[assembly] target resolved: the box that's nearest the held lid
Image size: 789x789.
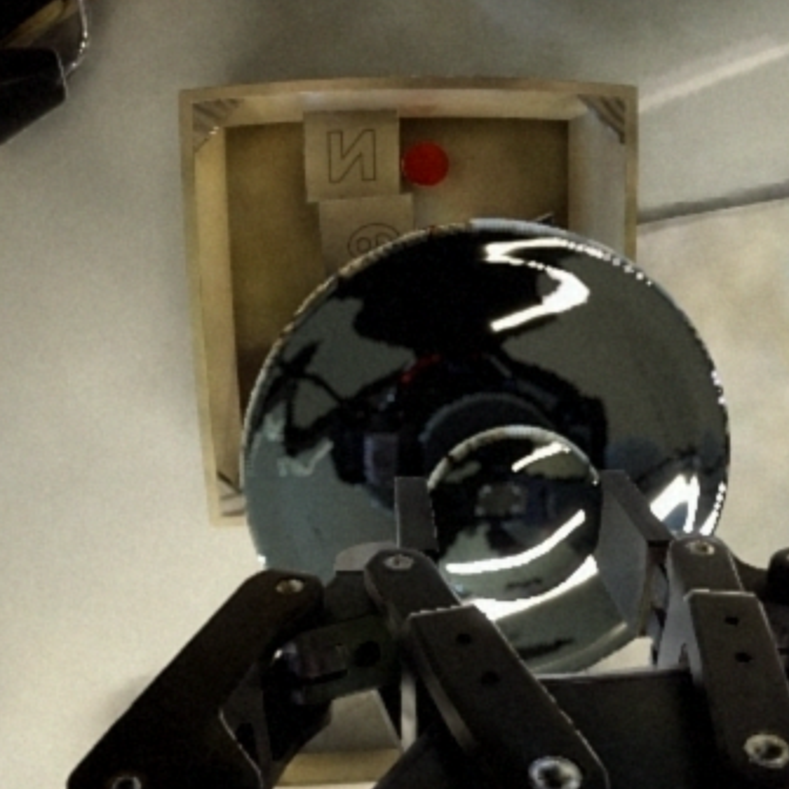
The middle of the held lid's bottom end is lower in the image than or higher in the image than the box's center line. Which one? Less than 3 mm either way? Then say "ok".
lower
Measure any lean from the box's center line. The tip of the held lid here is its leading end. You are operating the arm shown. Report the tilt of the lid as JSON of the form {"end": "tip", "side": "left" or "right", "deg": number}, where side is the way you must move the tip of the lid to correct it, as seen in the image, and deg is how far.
{"end": "tip", "side": "left", "deg": 2}
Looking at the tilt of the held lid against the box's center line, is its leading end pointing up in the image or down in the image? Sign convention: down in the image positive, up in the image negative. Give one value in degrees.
1
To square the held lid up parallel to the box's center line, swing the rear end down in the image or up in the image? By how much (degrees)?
down, 1°
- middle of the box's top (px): (419, 304)
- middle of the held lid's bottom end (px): (488, 464)
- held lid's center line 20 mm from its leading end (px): (500, 489)
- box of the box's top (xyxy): [170, 84, 638, 530]
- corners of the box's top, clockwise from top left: (170, 90), (638, 84), (626, 507), (209, 530)
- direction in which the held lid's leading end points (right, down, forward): [-0.01, -0.36, 0.93]
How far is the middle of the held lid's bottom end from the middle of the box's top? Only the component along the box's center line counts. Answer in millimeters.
Can't tell exactly when looking along the axis: probably 9 to 32 mm. A look from the side would help.
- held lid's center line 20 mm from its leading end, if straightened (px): (503, 490)
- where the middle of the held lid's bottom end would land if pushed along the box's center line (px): (472, 437)
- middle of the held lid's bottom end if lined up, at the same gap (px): (429, 315)
